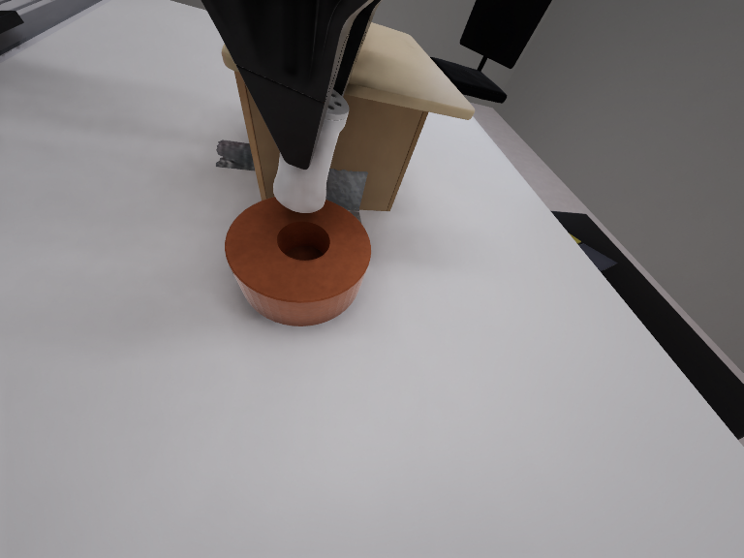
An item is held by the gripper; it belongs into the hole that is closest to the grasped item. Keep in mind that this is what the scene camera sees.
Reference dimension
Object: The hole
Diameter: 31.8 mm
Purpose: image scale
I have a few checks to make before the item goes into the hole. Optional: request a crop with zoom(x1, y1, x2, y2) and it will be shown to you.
zoom(180, 140, 350, 310)
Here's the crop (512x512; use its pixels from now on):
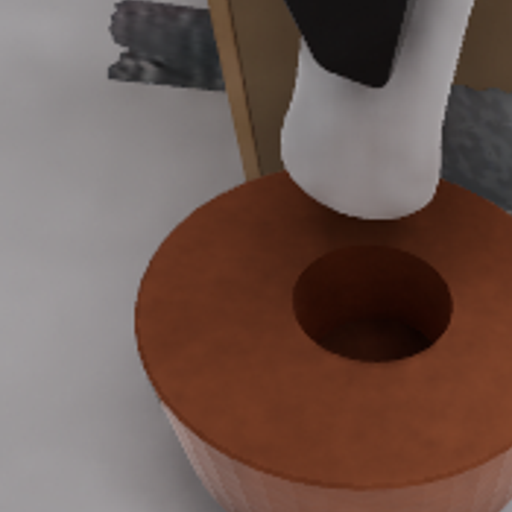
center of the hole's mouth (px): (374, 300)
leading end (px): (361, 169)
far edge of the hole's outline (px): (372, 245)
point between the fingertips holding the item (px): (383, 21)
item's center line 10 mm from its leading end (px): (368, 128)
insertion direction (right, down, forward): [-0.23, 0.52, 0.82]
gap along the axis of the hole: 15 mm
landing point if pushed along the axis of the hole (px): (363, 224)

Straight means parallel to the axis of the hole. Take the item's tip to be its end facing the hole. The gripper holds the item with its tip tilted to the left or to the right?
The tip is tilted to the left.

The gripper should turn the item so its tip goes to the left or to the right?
So the tip goes to the right.

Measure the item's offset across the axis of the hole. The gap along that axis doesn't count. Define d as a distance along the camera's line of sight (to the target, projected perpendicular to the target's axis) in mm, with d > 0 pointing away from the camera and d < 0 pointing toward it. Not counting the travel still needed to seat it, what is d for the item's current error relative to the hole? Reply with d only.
22

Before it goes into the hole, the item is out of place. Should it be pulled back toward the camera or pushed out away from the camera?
Pulled back
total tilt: 9 degrees
